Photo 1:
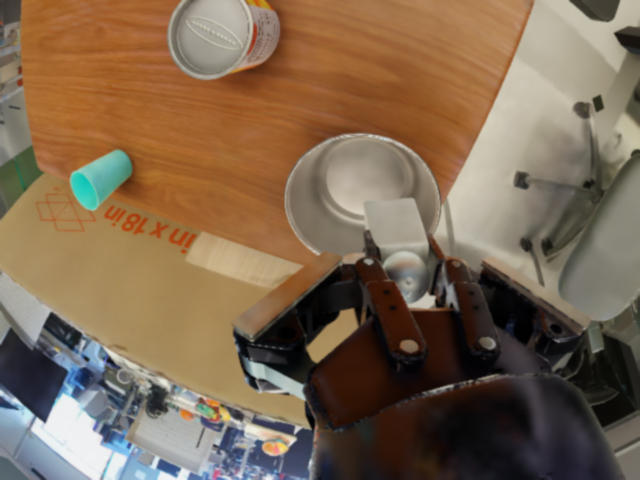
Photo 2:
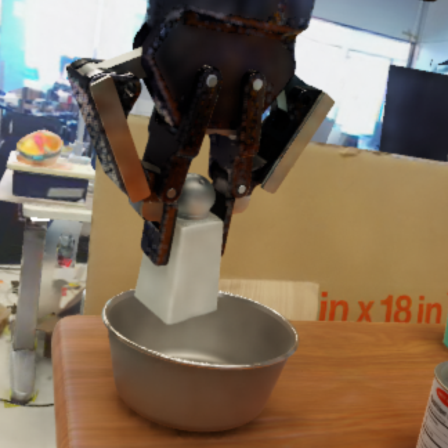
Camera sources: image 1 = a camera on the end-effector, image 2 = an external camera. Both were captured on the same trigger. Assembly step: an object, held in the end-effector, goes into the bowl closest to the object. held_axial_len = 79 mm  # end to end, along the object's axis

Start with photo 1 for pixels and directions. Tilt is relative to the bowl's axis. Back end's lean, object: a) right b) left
a
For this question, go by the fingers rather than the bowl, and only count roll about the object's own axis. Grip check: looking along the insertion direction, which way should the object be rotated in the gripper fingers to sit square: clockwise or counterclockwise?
Clockwise
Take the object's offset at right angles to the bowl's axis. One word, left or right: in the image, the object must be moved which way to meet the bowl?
left
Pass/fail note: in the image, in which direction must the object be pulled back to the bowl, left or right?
Left
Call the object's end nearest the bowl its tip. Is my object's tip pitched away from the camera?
Yes.
